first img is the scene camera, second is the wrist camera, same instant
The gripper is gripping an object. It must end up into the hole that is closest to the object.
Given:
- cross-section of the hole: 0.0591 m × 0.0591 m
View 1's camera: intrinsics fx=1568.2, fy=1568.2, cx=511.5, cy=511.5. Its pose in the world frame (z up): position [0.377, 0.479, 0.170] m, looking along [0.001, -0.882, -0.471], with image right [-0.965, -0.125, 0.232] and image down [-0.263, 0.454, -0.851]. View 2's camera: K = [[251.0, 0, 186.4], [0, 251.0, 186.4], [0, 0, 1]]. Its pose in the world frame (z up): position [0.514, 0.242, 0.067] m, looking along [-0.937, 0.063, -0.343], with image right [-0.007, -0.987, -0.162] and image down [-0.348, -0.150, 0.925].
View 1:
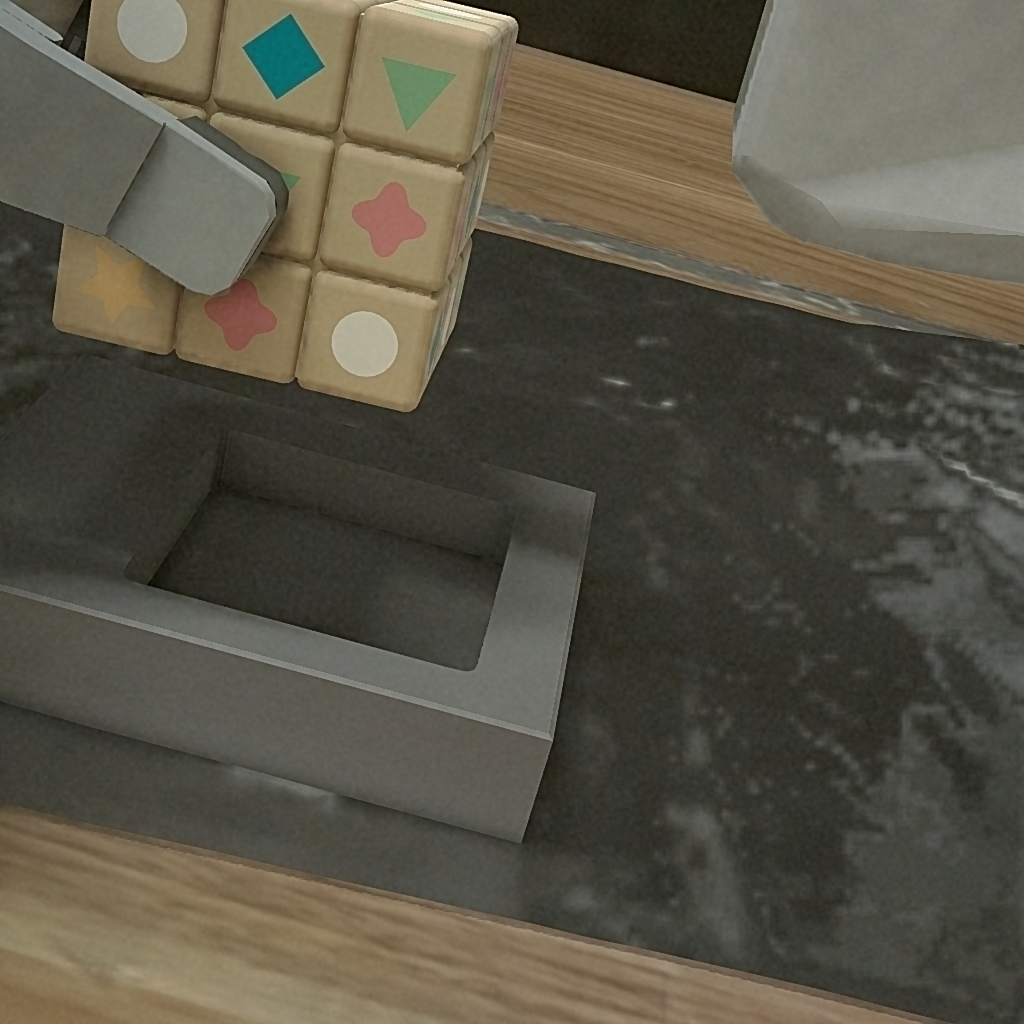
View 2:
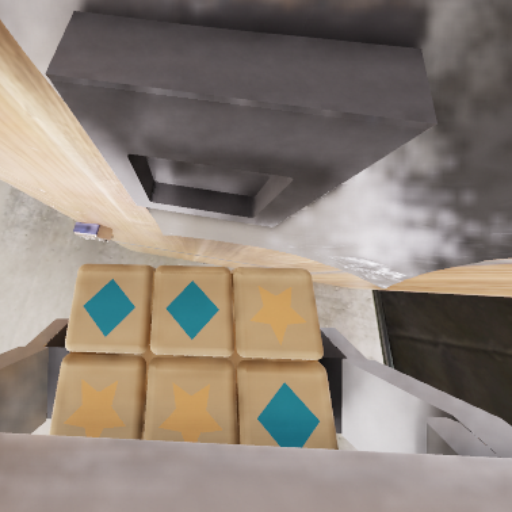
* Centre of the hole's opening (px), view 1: (337, 539)
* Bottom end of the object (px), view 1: (271, 332)
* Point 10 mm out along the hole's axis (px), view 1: (347, 490)
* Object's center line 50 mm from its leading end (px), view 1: (324, 25)
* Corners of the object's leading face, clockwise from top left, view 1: (48, 332), (154, 262), (452, 332), (413, 418)
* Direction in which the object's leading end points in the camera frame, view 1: [-0.22, 0.91, 0.34]
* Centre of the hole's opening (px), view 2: (203, 193)
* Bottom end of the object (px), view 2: (193, 271)
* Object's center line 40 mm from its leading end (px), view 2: (191, 421)
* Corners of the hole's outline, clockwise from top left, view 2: (125, 153), (295, 177), (253, 218), (149, 202)
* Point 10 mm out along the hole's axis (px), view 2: (200, 214)
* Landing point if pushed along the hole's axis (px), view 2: (207, 178)
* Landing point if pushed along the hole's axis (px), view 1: (239, 511)

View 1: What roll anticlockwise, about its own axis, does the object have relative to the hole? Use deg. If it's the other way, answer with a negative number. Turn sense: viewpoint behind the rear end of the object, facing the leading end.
1

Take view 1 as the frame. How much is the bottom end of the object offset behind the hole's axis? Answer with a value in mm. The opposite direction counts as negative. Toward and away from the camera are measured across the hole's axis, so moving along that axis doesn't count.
3.1

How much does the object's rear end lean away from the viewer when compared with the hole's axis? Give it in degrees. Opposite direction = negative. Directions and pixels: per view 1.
8

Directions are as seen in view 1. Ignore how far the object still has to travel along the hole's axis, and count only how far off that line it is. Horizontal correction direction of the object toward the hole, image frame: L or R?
R

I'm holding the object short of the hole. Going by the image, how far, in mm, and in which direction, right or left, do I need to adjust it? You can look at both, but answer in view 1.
17.7 mm, right

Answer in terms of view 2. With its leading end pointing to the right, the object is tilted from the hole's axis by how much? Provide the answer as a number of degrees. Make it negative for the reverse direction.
-8

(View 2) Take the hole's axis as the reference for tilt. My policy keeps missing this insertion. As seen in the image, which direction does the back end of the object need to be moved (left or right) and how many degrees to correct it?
Left, 8 degrees
